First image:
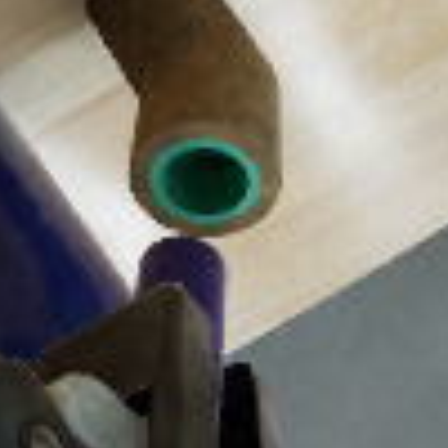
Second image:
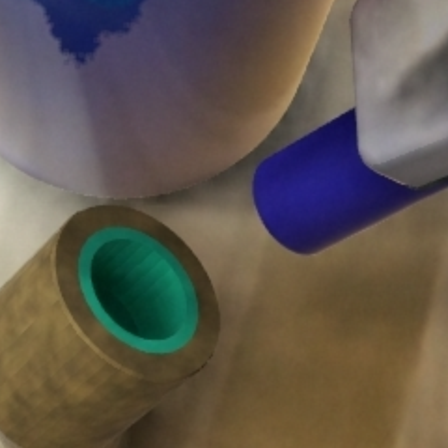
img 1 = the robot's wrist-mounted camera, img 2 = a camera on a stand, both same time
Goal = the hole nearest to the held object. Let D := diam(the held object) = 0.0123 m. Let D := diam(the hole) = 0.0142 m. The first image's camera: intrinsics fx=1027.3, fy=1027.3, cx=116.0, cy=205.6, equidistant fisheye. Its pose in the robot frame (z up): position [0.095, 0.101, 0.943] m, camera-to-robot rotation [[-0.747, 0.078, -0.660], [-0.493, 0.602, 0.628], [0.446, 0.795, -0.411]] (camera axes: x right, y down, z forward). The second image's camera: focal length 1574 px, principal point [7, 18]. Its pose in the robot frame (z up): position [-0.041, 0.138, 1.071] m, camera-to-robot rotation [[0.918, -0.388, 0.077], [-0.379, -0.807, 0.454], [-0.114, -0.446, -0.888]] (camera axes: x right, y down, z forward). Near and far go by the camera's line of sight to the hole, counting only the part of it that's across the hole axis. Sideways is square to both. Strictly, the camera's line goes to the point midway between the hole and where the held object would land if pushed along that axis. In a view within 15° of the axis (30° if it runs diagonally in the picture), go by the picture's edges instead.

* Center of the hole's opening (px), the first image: [204, 182]
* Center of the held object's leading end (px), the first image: [182, 269]
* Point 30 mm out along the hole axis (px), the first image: [193, 324]
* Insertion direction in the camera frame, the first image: [0.11, -0.67, 0.73]
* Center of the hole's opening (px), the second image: [139, 288]
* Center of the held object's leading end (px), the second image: [288, 207]
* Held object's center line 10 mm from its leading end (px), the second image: [352, 173]
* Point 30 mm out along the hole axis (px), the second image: [280, 161]
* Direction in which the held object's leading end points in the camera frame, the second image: [-0.60, 0.47, 0.65]
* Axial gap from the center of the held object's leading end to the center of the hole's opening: 24.2 mm
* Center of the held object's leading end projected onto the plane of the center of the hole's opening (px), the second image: [174, 306]
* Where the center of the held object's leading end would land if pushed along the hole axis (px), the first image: [192, 158]
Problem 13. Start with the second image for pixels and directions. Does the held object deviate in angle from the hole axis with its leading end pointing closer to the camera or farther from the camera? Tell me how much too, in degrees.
Closer, 1.6 degrees
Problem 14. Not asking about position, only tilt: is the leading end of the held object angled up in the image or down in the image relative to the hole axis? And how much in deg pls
Up, 9.6 degrees
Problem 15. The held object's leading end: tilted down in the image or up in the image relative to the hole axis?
Up
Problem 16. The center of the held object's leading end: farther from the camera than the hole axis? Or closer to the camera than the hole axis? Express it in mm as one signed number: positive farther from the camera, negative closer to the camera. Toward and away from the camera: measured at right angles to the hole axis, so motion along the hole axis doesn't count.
2.8
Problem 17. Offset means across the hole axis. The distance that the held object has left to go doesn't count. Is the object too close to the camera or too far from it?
Too far
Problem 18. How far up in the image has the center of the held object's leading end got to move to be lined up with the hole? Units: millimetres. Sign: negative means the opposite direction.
4.5
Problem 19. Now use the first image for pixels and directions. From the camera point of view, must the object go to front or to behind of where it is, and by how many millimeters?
To behind, 4.8 mm
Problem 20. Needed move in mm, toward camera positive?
-4.8 mm
